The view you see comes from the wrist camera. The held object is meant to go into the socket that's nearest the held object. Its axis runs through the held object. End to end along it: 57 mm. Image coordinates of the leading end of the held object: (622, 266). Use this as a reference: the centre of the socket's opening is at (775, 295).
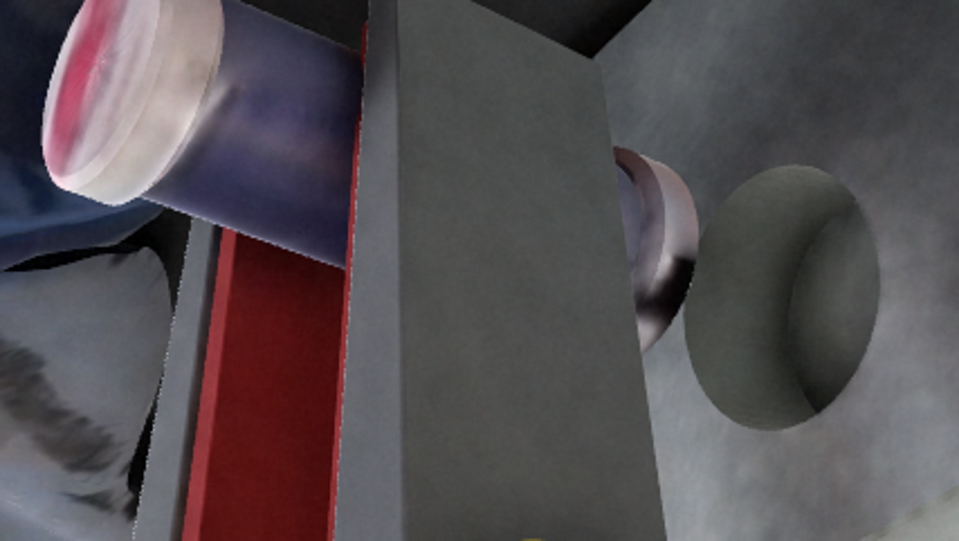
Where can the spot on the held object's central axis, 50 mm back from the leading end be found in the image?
(175, 135)

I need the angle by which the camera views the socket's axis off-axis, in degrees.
47 deg

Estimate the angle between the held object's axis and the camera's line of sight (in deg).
50 deg

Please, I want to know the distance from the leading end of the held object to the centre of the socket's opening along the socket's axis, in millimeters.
13 mm

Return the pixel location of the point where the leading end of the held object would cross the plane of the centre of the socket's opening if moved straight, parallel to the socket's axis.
(718, 282)

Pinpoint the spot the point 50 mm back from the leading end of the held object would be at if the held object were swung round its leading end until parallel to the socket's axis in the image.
(156, 184)

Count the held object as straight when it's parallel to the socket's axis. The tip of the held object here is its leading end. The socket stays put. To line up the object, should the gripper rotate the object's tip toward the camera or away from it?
Rotate the tip 2° toward the camera.

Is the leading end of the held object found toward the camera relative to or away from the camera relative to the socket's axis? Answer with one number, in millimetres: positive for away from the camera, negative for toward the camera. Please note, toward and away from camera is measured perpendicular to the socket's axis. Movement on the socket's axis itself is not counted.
8

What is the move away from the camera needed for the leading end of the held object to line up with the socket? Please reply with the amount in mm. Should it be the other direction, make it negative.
-8

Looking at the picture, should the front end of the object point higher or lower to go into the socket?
higher

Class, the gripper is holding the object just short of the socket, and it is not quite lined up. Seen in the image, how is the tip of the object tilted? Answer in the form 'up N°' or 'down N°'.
down 5°

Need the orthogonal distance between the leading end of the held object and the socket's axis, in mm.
8 mm
